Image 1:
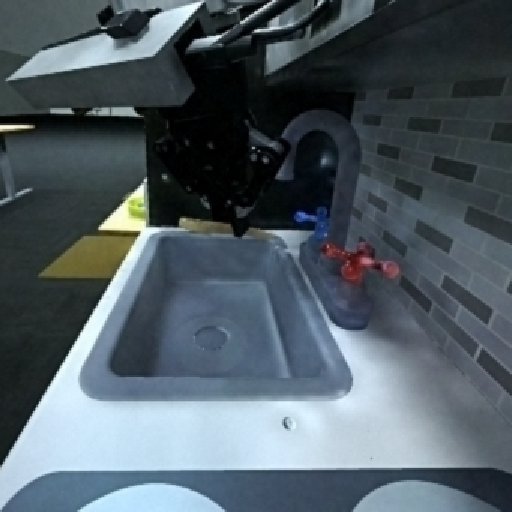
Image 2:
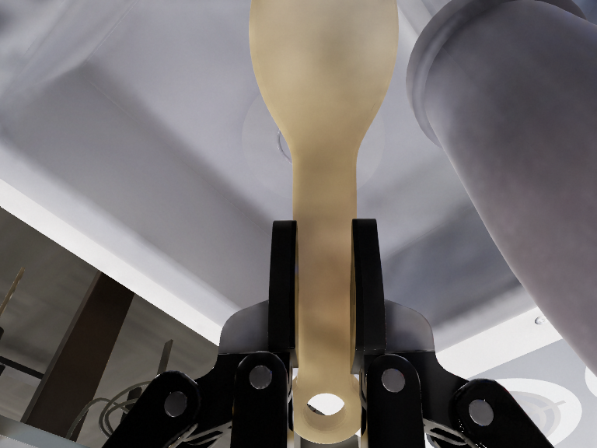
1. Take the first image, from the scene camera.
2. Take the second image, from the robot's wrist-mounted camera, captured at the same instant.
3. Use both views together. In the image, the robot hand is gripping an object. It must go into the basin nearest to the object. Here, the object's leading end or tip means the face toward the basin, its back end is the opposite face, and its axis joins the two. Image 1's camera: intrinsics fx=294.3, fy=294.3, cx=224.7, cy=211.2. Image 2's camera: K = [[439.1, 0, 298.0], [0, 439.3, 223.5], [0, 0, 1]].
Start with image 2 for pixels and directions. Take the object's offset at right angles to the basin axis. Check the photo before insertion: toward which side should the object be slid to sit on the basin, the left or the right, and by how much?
The left, 2.0 mm
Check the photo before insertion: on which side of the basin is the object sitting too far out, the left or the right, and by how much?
The right, 2.0 mm
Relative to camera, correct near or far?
Far
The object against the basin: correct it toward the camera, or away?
away
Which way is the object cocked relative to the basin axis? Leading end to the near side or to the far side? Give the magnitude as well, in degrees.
far side, 20.9°
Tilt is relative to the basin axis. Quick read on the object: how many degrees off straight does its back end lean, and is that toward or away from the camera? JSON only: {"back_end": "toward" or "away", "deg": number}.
{"back_end": "toward", "deg": 20.9}
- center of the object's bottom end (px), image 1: x=234, y=233
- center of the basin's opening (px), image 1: x=217, y=282
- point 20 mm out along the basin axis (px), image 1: x=217, y=265
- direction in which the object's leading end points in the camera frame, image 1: [-0.24, 0.97, 0.04]
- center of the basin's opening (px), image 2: x=315, y=199
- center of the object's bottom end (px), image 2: x=322, y=215
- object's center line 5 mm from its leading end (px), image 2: x=322, y=220
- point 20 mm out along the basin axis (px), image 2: x=317, y=228
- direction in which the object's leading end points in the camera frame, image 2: [0.03, -0.28, 0.96]
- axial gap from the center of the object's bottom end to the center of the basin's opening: 46.8 mm
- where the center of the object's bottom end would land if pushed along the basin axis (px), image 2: x=317, y=145
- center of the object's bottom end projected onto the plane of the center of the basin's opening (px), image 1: x=232, y=272
